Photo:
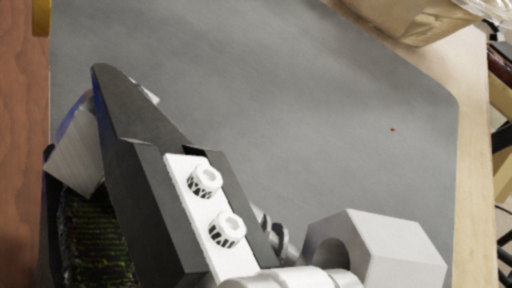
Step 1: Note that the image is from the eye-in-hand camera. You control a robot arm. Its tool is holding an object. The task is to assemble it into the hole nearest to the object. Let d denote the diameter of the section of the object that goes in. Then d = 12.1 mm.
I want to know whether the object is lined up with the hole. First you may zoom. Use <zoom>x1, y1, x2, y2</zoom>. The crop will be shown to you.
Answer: <zoom>230, 148, 370, 288</zoom>
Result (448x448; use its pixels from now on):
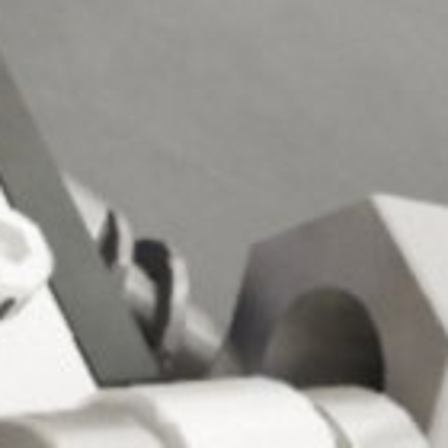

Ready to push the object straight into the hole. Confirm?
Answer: No. Swing the object's rear end 26 deg toward the bottom of the picture and 17 deg toward the viewer, pivoting on its leading end. Shift the object 0.09 cm toward the top of the picture and 0.78 cm toward the viewer. Then push it straight in.
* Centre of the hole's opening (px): (319, 383)
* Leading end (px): (228, 385)
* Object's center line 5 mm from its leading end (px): (174, 348)
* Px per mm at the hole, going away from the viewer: 8.9
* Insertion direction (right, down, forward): [0.84, 0.20, 0.50]
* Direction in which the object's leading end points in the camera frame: [0.81, 0.57, 0.13]
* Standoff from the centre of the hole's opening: 0.22 cm
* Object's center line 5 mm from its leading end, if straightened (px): (173, 378)
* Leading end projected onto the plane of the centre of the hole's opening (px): (252, 388)
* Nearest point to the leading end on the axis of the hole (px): (295, 380)
